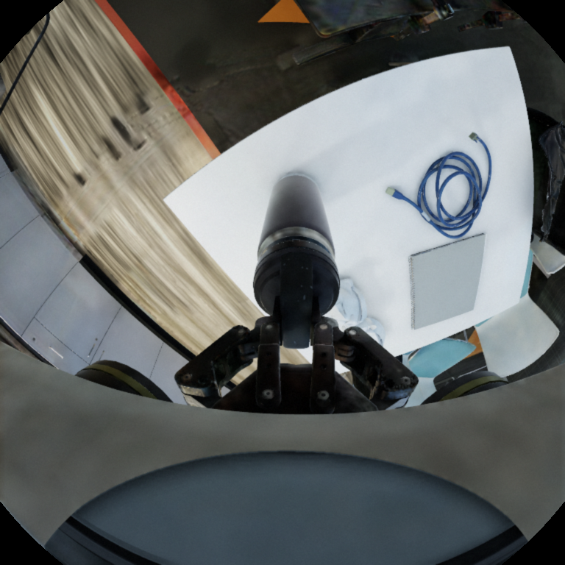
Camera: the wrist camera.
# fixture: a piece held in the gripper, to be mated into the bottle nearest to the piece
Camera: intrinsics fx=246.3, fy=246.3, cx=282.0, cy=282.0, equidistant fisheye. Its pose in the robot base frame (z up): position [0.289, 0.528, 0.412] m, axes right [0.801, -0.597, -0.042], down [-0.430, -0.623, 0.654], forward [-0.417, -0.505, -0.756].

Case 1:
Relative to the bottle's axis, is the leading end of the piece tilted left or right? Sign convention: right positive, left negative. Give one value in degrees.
0
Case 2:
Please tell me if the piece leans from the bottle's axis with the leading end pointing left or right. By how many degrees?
0°
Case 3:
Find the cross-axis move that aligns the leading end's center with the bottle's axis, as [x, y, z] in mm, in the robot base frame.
[-5.8, -7.9, 0.0]
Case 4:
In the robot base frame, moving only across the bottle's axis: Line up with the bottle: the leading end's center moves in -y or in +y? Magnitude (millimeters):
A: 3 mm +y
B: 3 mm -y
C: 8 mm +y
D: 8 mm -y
D
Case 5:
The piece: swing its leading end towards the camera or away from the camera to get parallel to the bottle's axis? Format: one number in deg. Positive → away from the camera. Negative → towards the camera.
0
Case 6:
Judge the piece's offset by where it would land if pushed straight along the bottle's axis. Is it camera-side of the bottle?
Yes.
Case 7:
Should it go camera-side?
No.
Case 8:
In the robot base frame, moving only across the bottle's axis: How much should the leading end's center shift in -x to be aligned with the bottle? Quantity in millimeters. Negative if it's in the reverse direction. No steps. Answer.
6
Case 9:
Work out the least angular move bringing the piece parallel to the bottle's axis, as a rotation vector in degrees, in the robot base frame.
[0, 0, 0]
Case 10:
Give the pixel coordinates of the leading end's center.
x=296, y=270
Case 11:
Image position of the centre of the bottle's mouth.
x=296, y=268
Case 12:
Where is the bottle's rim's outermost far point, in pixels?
x=296, y=293
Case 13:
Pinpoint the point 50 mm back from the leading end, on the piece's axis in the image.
x=296, y=309
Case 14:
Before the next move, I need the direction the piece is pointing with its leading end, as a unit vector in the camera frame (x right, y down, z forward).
[0.05, -0.65, 0.75]
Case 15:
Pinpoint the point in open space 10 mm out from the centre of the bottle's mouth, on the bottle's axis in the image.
x=296, y=274
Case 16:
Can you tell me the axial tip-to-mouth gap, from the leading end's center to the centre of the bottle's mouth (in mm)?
16 mm
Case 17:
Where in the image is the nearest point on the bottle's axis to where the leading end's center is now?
x=296, y=278
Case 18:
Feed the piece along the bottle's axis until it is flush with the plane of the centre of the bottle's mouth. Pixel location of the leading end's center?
x=296, y=260
